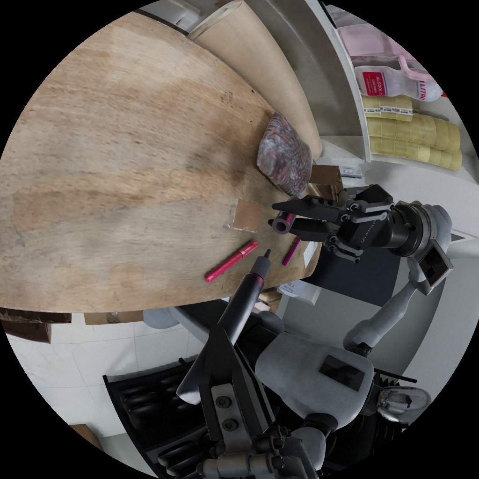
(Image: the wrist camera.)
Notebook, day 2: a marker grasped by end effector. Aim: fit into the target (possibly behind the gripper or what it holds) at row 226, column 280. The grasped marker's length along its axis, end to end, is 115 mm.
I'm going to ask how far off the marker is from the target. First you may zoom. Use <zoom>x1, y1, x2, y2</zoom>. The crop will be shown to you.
<zoom>210, 190, 310, 290</zoom>
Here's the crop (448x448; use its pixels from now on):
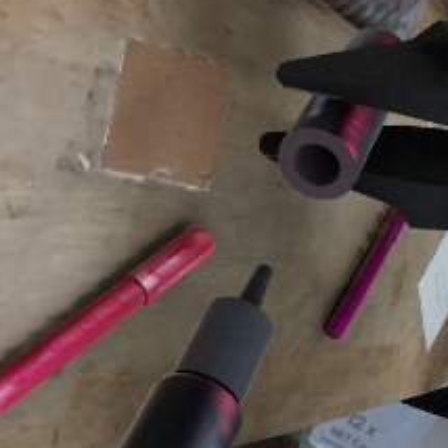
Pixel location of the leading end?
[265, 268]
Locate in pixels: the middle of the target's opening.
[316, 164]
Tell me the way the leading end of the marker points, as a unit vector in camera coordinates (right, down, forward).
[0.44, -0.65, 0.62]
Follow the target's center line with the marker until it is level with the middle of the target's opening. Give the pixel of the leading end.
[304, 201]
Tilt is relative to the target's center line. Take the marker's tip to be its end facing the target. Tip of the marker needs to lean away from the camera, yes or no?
Yes
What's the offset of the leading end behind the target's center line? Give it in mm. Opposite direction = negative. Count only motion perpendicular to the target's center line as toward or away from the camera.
9.0
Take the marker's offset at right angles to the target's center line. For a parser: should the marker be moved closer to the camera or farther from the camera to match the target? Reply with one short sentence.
It should be moved closer to the camera.
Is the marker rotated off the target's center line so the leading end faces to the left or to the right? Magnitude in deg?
left, 4°
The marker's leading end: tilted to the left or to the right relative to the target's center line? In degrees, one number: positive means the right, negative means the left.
-4
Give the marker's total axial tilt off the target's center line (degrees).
5°
